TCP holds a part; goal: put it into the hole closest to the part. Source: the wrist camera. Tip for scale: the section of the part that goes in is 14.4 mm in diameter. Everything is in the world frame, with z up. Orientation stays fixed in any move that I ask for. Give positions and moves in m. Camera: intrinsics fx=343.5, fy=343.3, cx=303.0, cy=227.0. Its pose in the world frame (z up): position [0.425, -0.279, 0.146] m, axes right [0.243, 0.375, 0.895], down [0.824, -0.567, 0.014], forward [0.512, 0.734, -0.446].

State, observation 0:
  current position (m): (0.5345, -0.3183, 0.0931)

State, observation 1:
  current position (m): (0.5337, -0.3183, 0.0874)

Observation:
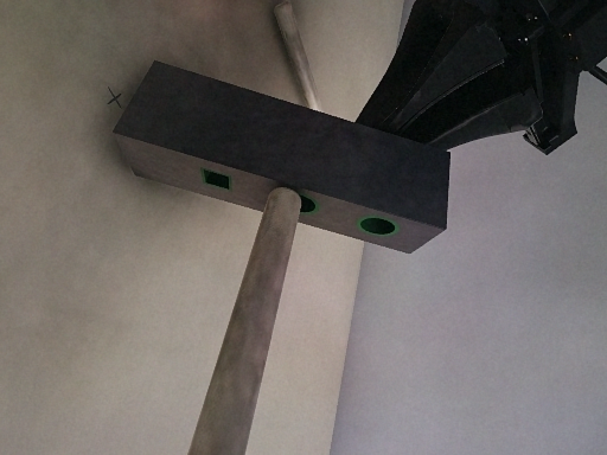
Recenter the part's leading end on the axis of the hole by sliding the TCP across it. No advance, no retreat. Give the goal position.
(0.5405, -0.3148, 0.0896)
